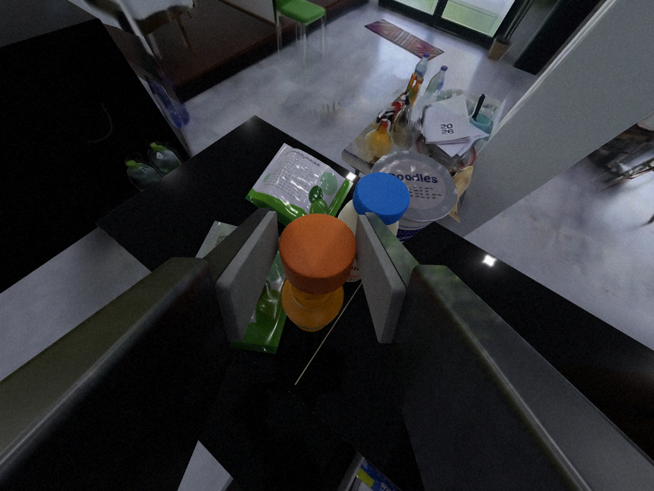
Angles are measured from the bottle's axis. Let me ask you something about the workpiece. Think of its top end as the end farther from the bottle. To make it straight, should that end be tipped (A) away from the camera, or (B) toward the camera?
B
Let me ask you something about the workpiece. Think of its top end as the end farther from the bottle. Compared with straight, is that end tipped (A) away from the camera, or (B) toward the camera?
A
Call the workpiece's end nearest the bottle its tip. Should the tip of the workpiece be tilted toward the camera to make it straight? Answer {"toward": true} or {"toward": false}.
{"toward": false}
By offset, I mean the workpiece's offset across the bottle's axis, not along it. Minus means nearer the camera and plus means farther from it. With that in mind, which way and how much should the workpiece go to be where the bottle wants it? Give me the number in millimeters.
-2.0 mm
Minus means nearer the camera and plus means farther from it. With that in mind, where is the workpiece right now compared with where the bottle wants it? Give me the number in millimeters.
+2.0 mm
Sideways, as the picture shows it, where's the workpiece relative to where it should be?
Too far right
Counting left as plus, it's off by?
-1.5 mm
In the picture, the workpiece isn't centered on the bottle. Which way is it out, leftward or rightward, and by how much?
Rightward, 1.5 mm
